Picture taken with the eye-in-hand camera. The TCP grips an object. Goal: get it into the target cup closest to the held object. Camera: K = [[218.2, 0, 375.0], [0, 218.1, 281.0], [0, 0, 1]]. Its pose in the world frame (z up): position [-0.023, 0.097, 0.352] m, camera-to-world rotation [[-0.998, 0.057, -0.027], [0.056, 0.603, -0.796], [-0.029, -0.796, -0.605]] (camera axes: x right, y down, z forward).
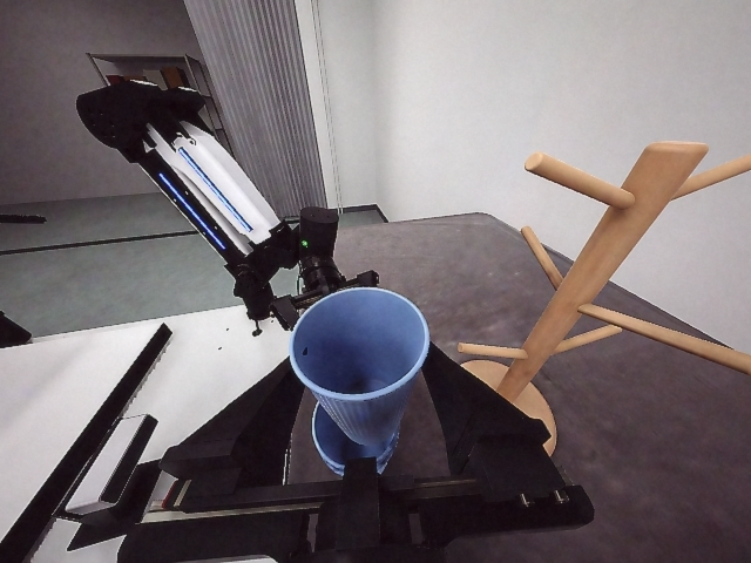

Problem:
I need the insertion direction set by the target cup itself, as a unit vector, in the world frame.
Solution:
[0.00, 0.00, -1.00]

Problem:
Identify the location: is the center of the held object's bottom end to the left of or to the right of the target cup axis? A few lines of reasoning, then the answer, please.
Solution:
Leading end at [370, 408], target cup at [356, 414]
Gap along the axis ≈ 14.6 mm
Pushed straight in, it lands at [370, 415]
Its miss has a component of 14.0 px right
Scale that way ≈ 1.08 px/mm
Offset = 14.0 / 1.08 = 13.0 mm
So: Right

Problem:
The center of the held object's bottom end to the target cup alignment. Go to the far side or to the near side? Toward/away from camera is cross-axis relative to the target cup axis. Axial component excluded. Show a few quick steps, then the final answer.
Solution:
Leading end at [370, 408], target cup at [356, 414]
Gap along the axis ≈ 14.6 mm
Pushed straight in, it lands at [370, 415]
Its miss has a component of 4.8 px to the near side
Scale that way ≈ 1.15 px/mm
Offset = 4.8 / 1.15 = 4.2 mm
So: Far side

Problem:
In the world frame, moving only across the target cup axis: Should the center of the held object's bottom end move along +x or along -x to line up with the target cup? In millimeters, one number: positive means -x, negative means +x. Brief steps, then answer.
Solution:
Move right ≈ -13.0 mm, along [-0.99, -0.14, 0.00]
Move to the far side ≈ 4.2 mm, along [0.14, -0.99, 0.00]
x: -13.0 × -0.99 + 4.2 × 0.14 = 13.5 mm
So: -13.5

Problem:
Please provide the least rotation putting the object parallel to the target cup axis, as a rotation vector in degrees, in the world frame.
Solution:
[0, -1, 0]

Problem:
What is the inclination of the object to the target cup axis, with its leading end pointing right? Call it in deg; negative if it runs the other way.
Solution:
1

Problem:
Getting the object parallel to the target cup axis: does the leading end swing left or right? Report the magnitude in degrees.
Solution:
Left, 1°

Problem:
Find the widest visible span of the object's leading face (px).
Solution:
67 px

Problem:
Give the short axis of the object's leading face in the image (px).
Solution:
62 px

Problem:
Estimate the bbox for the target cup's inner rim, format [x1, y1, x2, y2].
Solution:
[314, 375, 397, 466]

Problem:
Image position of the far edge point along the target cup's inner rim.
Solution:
[351, 375]

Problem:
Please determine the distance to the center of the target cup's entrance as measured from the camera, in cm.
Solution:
24.2 cm

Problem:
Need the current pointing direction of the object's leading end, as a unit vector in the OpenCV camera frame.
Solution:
[0.05, 0.80, 0.60]

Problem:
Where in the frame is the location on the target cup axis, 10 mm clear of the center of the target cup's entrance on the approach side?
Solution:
[355, 409]

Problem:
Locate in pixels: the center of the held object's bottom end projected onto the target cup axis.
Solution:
[355, 407]

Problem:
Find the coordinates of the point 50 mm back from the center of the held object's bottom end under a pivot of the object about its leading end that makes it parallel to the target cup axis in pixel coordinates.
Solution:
[367, 379]
